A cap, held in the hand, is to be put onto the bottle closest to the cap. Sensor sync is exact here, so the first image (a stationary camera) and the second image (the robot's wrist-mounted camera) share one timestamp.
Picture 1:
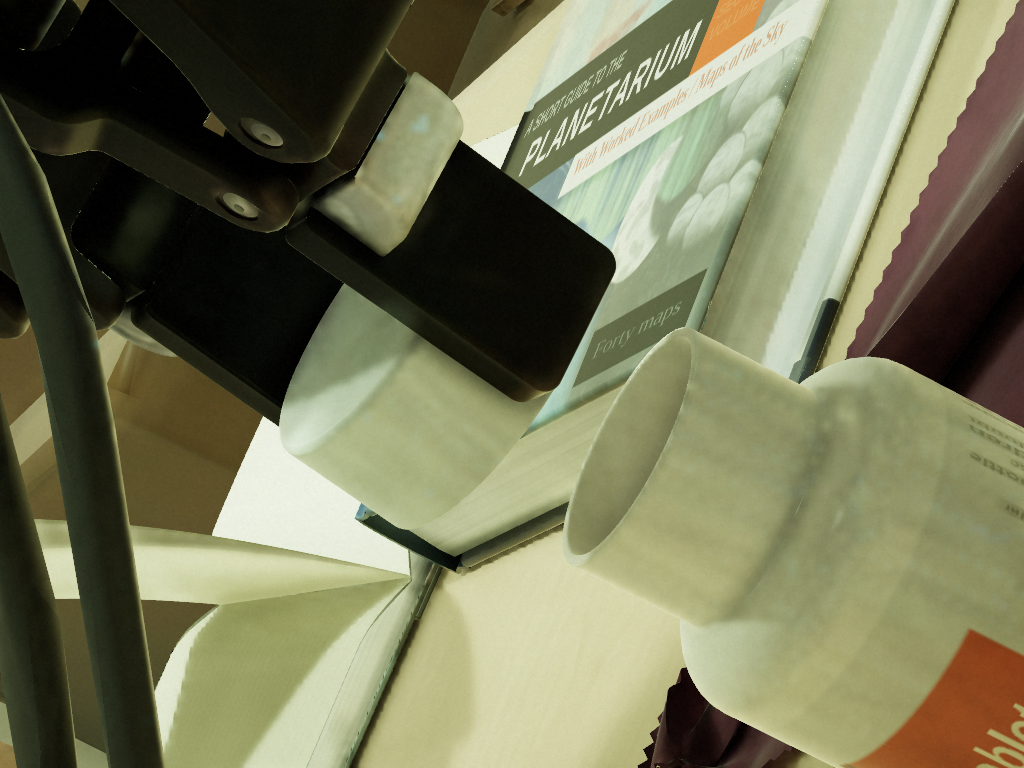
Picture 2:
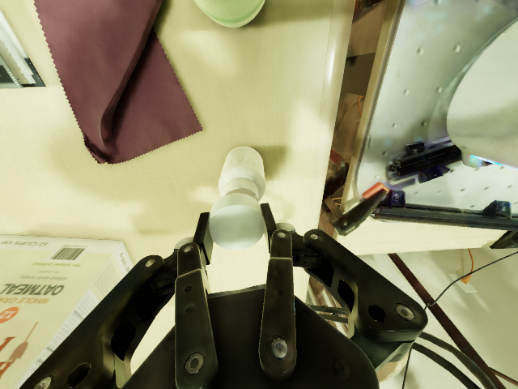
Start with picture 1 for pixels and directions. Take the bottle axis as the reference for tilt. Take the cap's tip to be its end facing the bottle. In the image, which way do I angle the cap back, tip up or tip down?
Tip up
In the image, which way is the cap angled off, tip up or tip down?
Tip down
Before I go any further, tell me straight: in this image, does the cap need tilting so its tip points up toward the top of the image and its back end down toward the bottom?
Yes
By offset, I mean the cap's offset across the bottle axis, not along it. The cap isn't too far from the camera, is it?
Yes, it is.
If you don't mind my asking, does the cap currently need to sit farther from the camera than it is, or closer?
closer
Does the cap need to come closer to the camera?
Yes.
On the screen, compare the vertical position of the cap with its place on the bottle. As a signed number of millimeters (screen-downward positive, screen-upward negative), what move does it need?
-0.7 mm
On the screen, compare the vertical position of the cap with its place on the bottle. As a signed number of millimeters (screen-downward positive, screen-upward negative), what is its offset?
+0.7 mm
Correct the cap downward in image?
No
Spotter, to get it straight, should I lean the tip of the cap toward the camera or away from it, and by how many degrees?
Toward the camera, 4°
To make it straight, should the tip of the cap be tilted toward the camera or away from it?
The tip should be tilted 4° toward the camera.
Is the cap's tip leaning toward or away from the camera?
It's leaning away from the camera.
